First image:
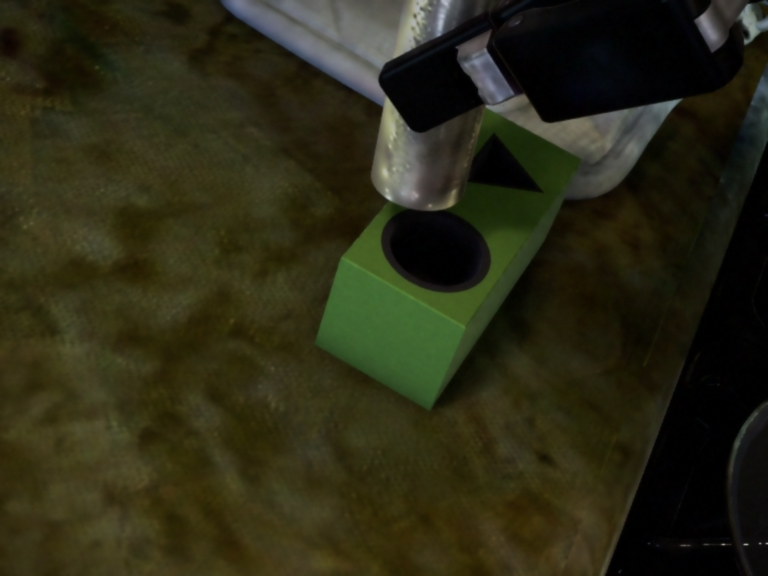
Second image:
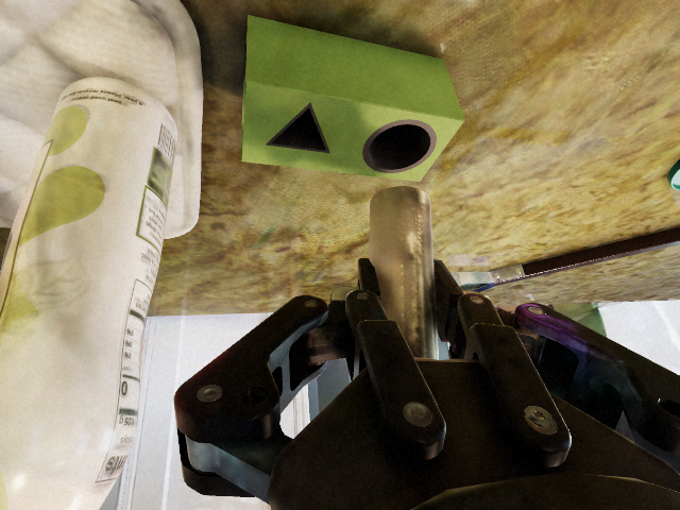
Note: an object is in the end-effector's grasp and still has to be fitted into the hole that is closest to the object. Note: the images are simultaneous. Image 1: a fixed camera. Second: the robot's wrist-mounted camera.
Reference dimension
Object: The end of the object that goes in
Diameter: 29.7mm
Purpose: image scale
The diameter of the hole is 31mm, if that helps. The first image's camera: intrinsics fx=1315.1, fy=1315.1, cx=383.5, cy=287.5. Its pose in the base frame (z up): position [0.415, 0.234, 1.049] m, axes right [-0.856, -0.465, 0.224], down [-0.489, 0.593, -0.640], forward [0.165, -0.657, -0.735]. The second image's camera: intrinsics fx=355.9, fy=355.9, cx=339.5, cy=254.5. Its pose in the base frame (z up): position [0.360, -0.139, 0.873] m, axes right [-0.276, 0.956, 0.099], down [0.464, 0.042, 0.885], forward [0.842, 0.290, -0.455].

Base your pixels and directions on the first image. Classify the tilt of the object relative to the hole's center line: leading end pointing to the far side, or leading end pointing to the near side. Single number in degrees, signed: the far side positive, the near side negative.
-8
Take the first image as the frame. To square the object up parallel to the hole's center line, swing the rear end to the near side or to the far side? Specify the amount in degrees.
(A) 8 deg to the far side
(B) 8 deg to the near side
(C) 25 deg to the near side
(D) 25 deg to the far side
B
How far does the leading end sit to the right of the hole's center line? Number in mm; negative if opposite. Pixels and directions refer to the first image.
-12.7
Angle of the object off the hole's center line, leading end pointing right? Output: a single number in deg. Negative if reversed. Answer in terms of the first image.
6
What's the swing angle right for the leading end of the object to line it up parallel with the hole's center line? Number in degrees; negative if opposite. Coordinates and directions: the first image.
-6
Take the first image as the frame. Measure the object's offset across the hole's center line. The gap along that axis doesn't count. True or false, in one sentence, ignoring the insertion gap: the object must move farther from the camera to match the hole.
False, it must not move farther from the camera.
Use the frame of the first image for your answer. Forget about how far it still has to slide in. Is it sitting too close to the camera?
No
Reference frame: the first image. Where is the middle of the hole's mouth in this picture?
[436, 248]
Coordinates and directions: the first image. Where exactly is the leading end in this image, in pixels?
[417, 183]
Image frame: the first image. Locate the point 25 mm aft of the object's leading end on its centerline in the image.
[432, 115]
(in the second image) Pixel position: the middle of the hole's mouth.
[399, 148]
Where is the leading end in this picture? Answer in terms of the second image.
[399, 201]
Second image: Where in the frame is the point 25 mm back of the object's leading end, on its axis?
[400, 247]
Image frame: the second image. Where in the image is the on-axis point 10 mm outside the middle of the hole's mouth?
[402, 164]
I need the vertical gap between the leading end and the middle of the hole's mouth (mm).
23.0
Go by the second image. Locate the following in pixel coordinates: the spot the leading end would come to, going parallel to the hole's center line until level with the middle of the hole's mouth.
[392, 166]
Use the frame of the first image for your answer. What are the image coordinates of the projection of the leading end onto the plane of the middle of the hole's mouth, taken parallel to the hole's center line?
[400, 232]
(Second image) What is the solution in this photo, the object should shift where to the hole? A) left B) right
B
